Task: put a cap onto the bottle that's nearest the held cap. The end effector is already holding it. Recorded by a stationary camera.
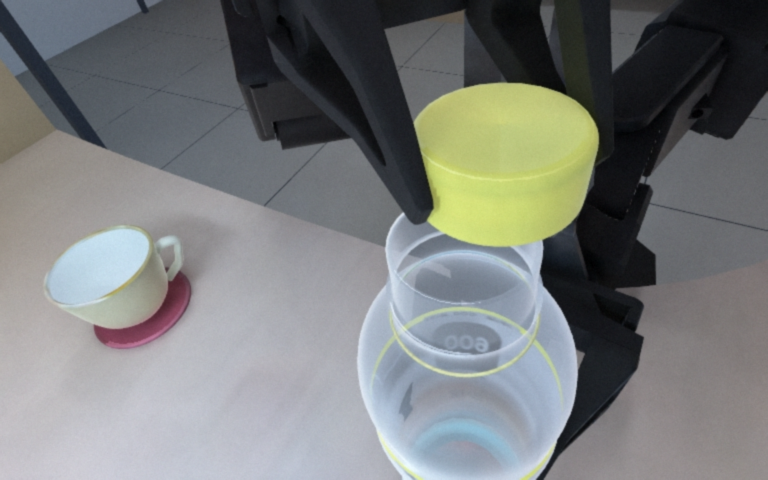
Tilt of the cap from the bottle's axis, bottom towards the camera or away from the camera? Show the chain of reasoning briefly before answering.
If it were straight, the cap would be seen about 49° from end-on
It's seen about 50° from end-on
Its back end leans 50 - 49 = 1° away from the camera, so its bottom points towards the camera
Answer: towards

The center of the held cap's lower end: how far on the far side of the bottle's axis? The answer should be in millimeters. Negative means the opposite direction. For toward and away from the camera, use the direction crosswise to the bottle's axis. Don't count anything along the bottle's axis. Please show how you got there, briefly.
Bottom at [495, 187], bottle at [462, 242]
Gap along the axis ≈ 3.6 mm
Pushed straight on, it lands at [494, 198]
Its miss has a component of 44.9 px away from the camera
Scale that way ≈ 2.87 px/mm
Offset = 44.9 / 2.87 = 15.6 mm
Answer: 15.6
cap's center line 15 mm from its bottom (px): [499, 136]
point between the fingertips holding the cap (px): [511, 191]
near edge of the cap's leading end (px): [494, 248]
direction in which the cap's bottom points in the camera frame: [0.12, 0.69, 0.71]
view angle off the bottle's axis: 42°
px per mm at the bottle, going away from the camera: 3.1
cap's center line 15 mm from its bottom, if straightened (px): [499, 137]
